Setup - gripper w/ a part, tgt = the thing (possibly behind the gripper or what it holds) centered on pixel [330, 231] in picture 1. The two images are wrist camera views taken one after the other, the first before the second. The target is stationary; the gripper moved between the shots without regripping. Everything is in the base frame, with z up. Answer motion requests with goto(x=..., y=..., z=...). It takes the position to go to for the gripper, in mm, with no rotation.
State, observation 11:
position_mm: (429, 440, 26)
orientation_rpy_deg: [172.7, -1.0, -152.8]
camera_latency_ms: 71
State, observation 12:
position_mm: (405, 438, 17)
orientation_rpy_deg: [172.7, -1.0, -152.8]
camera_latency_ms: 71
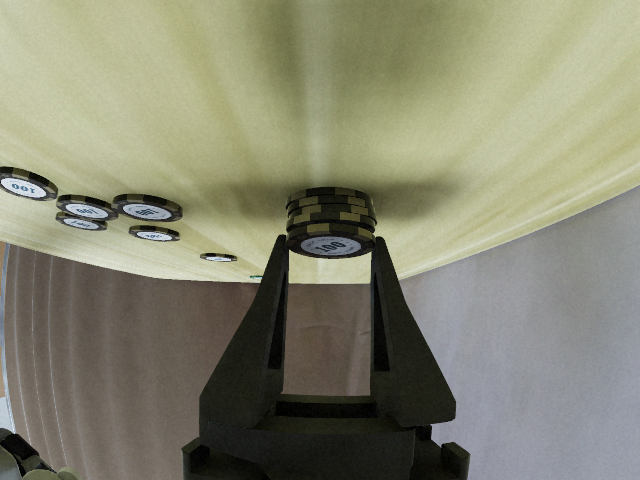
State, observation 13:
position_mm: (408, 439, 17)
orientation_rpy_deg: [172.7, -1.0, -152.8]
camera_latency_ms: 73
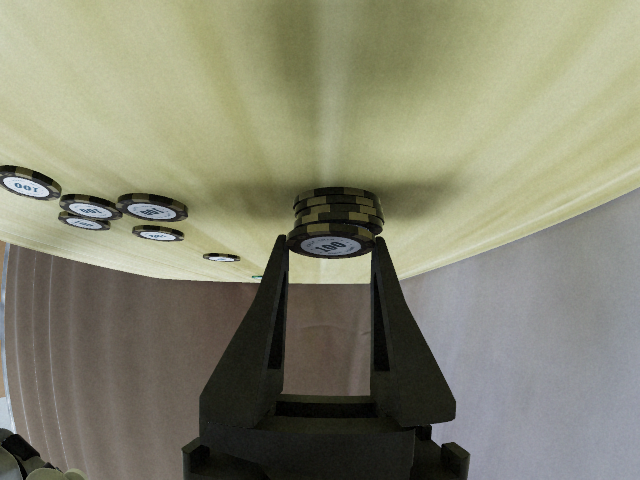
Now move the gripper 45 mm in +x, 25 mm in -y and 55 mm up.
goto(x=453, y=414, z=72)

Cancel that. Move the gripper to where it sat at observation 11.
goto(x=429, y=440, z=26)
